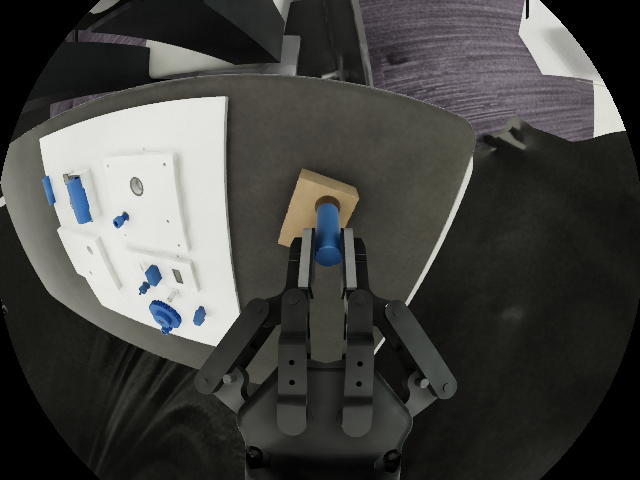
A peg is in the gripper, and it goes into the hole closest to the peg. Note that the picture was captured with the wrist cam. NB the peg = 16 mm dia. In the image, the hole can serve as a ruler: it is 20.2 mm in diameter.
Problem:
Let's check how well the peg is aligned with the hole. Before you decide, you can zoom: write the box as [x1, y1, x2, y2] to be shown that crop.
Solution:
[280, 170, 380, 270]
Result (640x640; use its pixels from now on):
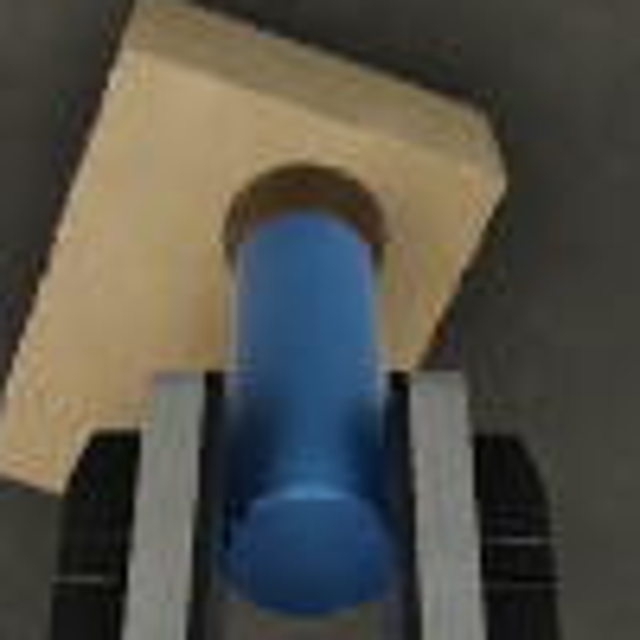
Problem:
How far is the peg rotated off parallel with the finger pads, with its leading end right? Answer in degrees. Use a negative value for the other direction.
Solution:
-1
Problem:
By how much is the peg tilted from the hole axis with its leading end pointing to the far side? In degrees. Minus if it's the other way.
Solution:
-5
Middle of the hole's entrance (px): [304, 239]
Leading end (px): [303, 267]
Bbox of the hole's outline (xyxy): [221, 163, 387, 312]
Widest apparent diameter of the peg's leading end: 137 px
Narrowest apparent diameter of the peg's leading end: 116 px
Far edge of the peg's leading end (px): [303, 325]
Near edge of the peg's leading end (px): [303, 208]
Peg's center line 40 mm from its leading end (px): [308, 489]
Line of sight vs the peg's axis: 31 degrees
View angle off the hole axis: 25 degrees
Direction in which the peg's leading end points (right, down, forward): [0.02, -0.62, 0.78]
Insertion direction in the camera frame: [0.03, -0.55, 0.83]
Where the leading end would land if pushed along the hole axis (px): [303, 240]
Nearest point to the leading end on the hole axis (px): [304, 267]
